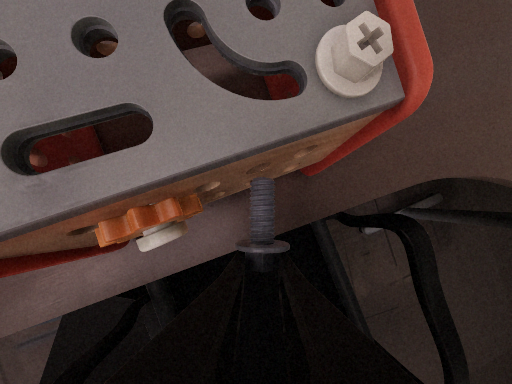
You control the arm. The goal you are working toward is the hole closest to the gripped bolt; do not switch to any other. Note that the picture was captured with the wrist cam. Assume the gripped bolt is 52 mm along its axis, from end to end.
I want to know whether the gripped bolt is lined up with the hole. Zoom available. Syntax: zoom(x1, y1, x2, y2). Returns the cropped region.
zoom(200, 140, 340, 280)
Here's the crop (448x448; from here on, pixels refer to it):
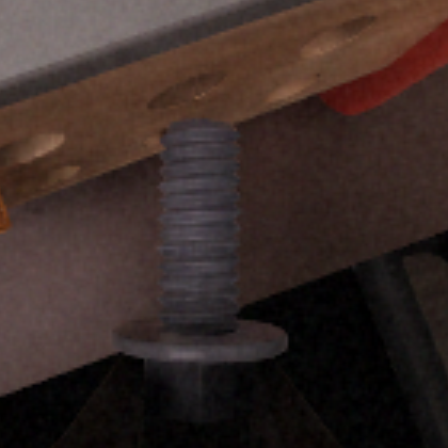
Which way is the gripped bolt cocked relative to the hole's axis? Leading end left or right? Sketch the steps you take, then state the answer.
Leading end at [202, 126]
50 mm back along its center line: [199, 392]
If it were straight, that would be at [306, 373]
The difference has a component of 105.4 px left
At about 5.42 px/mm, that's 105.4 / 5.42 = 19.4 mm
Its back end leans asin(19.4 / 50) = 23° that way, so its leading end points right
Final answer: Right
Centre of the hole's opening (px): [187, 91]
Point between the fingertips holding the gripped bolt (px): [197, 372]
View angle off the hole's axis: 75 deg
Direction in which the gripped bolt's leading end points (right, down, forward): [0.02, -0.99, 0.13]
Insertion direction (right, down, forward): [-0.37, -0.92, 0.14]
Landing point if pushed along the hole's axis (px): [186, 87]
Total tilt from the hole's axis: 23 deg
